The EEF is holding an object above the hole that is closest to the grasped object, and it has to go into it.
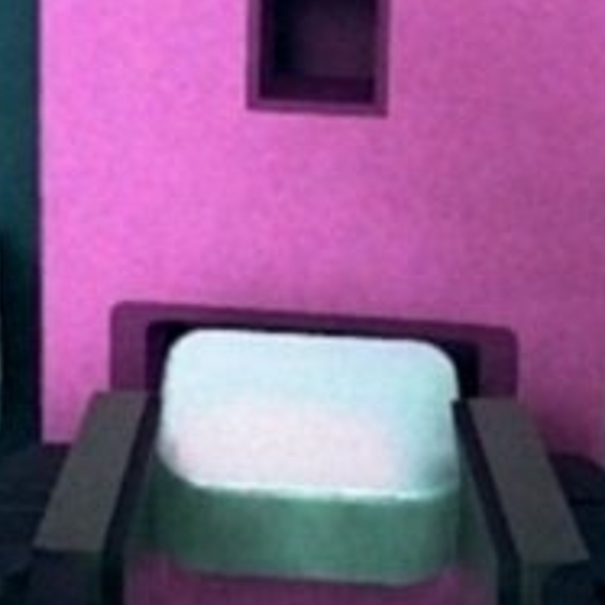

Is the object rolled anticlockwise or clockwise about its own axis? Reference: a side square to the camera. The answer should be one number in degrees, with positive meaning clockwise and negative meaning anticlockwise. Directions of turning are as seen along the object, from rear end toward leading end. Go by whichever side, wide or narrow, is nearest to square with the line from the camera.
1
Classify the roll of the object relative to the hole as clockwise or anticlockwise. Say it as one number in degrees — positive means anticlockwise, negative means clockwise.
-2
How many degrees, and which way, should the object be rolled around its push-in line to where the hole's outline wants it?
2° counterclockwise.
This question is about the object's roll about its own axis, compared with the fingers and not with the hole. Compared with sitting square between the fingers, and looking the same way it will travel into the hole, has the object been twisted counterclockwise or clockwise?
clockwise
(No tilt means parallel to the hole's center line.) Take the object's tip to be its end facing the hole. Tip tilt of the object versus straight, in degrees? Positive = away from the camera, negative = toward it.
-11°
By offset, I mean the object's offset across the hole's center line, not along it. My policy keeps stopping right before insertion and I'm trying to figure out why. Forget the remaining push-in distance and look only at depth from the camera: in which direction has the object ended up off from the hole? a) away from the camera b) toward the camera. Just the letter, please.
b
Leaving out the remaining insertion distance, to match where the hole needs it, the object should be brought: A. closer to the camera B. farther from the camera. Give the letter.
B
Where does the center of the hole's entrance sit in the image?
[309, 405]
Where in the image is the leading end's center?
[309, 377]
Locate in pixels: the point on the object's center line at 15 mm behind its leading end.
[307, 481]
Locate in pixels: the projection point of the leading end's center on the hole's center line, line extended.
[305, 421]
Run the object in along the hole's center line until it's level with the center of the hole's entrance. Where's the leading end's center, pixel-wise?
[313, 362]
